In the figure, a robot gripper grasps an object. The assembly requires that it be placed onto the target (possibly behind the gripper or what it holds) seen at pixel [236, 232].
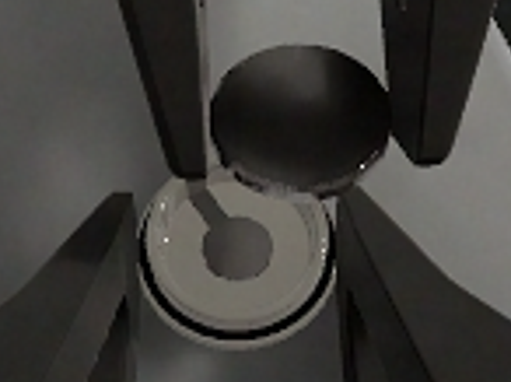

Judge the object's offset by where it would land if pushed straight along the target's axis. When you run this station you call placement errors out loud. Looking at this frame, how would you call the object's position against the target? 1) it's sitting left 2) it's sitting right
2
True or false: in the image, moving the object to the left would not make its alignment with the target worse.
True
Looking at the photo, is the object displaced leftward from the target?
No
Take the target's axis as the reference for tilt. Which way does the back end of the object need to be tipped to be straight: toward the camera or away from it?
The back end needs to be tipped toward the camera.
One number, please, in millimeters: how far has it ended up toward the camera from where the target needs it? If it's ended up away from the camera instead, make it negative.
-2.5 mm
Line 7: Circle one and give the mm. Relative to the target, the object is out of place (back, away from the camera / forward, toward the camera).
Back, away from the camera, 2.5 mm
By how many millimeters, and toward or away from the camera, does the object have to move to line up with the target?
2.5 mm toward the camera.
